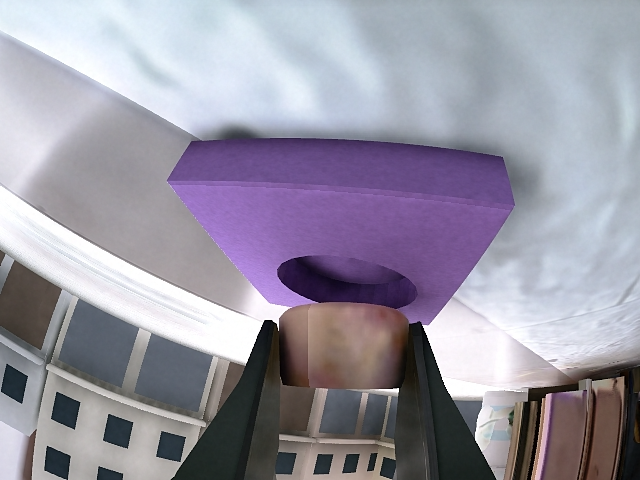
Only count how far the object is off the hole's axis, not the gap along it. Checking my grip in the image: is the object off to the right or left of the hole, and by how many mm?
Right, 1 mm

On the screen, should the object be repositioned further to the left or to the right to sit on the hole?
It should be repositioned further to the left.

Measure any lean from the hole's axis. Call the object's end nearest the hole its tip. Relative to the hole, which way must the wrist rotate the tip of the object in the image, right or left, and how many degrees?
Right, 8 degrees

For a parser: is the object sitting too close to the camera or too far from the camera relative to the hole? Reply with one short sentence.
It is too far from the camera.

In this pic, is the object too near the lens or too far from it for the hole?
Too far
